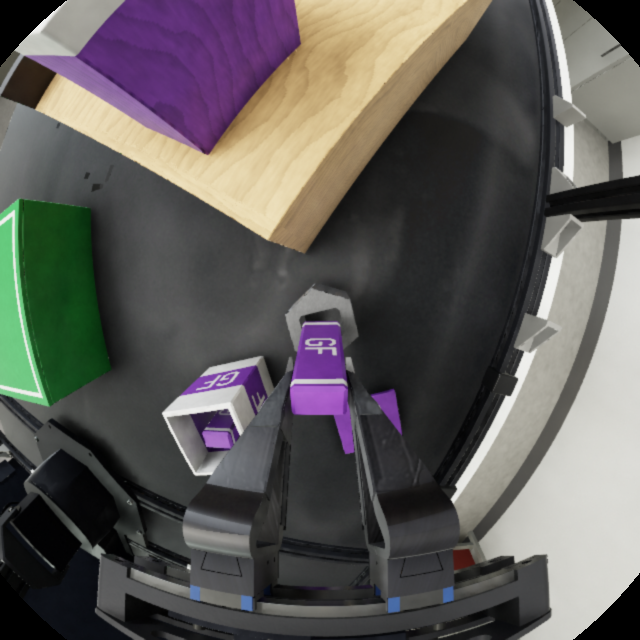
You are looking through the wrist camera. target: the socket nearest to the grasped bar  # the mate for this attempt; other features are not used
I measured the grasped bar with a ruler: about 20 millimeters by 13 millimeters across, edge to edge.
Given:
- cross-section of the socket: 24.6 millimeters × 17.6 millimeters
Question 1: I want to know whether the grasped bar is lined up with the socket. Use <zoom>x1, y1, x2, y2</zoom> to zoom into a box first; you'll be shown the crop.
<zoom>240, 240, 390, 390</zoom>
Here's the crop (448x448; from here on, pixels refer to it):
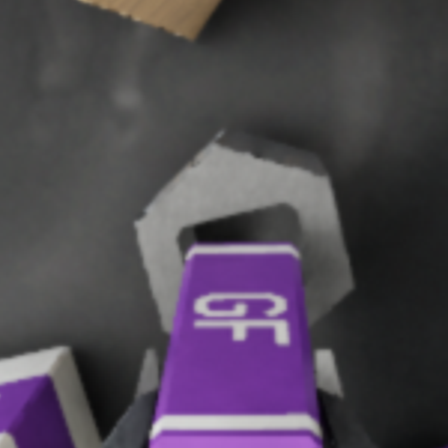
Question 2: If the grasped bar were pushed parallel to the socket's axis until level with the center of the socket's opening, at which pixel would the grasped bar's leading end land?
[245, 257]
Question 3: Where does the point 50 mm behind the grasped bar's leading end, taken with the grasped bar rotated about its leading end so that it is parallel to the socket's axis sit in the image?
[233, 368]
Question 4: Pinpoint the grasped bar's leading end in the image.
[243, 273]
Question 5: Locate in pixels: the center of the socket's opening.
[244, 256]
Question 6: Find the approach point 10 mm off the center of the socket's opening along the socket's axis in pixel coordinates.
[243, 268]
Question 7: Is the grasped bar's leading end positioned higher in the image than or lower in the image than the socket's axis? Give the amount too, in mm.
lower, 0.3 mm
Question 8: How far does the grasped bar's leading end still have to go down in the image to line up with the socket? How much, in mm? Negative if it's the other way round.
-0.3
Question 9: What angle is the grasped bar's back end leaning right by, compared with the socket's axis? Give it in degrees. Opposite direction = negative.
0.6
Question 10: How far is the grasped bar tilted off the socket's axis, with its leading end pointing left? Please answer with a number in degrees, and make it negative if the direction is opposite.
0.6
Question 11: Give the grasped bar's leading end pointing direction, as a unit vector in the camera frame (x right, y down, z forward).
[0.02, -0.36, 0.93]
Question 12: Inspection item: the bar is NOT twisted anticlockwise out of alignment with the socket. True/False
True
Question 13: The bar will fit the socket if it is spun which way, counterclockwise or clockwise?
counterclockwise
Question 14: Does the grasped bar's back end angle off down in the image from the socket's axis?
yes
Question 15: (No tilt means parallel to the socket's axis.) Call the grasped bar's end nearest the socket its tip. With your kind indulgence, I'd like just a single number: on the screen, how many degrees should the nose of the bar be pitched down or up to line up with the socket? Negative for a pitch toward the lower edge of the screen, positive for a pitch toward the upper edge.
-9.2°
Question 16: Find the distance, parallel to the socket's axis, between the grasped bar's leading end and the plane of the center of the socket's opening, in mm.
Can't tell exactly from nearly end-on: roughly 0 to 15 mm. A look from the side would help.
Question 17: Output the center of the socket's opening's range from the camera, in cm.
16.7 cm
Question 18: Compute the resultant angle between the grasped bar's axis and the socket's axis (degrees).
9.2°
